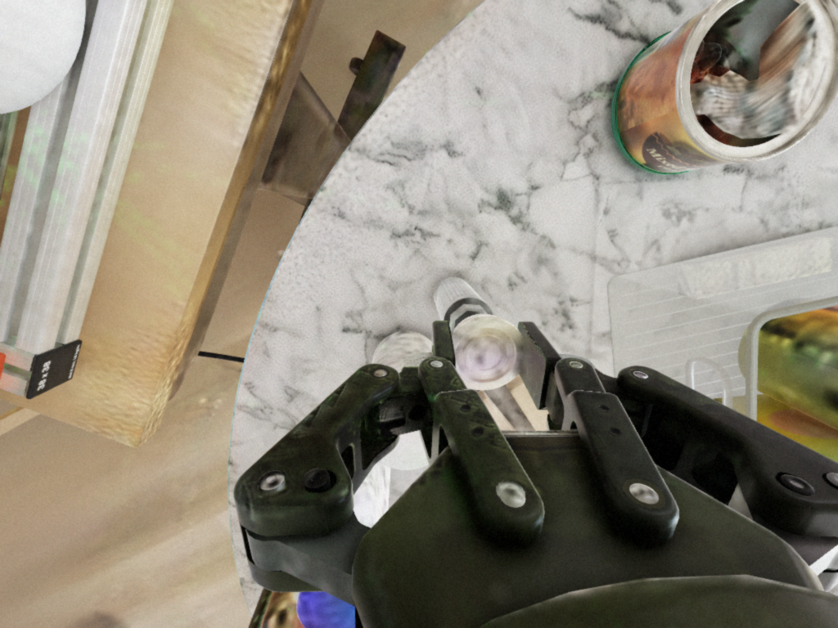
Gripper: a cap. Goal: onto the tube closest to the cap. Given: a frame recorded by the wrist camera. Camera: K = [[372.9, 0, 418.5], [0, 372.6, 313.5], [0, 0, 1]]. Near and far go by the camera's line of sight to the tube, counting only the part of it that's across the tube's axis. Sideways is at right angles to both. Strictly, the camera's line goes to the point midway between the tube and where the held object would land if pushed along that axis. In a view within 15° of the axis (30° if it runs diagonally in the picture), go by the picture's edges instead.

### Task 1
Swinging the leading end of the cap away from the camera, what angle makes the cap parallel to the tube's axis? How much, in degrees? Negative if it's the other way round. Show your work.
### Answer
Leading end at [481, 342]
10 mm back along its center line: [484, 352]
If it were straight, that would be at [485, 349]
The difference has a component of 2.1 px farther from the camera
At about 2.15 px/mm, that's 2.1 / 2.15 = 1.0 mm
Its rear end leans asin(1.0 / 10) = 6° that way, so its leading end points closer to the camera
Answer: 6

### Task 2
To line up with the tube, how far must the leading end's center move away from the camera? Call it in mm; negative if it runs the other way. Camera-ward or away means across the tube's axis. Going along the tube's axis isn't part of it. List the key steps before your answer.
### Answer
Leading end at [481, 342], tube at [472, 328]
Gap along the axis ≈ 26.1 mm
Pushed straight on, it lands at [471, 326]
Its miss has a component of 3.0 px closer to the camera
Scale that way ≈ 1.8 px/mm
Offset = 3.0 / 1.8 = 1.7 mm
Answer: 1.7

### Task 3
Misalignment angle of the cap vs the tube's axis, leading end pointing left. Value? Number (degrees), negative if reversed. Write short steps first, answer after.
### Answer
Leading end at [481, 342]
10 mm back along its center line: [484, 352]
If it were straight, that would be at [485, 349]
The difference has a component of 2.9 px left
At about 2.32 px/mm, that's 2.9 / 2.32 = 1.2 mm
Its rear end leans asin(1.2 / 10) = 7° that way, so its leading end points right
Answer: -7

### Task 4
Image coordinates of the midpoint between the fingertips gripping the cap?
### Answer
[480, 339]

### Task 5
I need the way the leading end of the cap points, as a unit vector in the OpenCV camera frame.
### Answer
[0.02, -0.39, 0.92]

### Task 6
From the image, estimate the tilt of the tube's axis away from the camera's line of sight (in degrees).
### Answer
20°
